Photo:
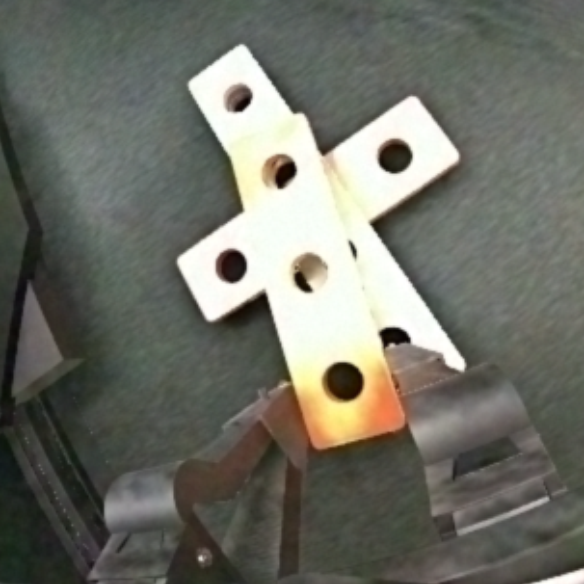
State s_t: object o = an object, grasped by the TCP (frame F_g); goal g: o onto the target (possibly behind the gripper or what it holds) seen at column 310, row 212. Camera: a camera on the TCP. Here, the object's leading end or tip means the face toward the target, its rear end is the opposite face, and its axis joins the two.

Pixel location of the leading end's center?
[311, 275]
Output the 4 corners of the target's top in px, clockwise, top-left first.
[184, 83], [242, 41], [470, 368], [395, 417]
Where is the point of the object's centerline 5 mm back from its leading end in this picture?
[307, 273]
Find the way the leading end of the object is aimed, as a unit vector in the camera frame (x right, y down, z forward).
[0.24, 0.32, 0.92]
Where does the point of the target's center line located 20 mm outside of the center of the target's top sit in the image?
[295, 201]
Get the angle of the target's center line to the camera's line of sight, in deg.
17
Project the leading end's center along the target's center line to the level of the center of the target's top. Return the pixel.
[317, 276]
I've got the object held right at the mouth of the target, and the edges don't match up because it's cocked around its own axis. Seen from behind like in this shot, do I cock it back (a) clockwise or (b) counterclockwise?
b
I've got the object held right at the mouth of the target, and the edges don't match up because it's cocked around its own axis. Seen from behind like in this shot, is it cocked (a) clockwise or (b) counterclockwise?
a
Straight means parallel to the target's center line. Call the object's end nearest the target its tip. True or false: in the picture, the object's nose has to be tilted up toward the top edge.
True
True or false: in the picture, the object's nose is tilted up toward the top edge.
False
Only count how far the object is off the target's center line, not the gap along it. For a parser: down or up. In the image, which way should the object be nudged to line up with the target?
up
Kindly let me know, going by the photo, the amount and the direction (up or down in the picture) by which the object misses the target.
Down, 22.4 mm
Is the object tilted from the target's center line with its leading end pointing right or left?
Right
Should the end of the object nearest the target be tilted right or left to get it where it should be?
left
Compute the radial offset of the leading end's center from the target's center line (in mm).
22.5
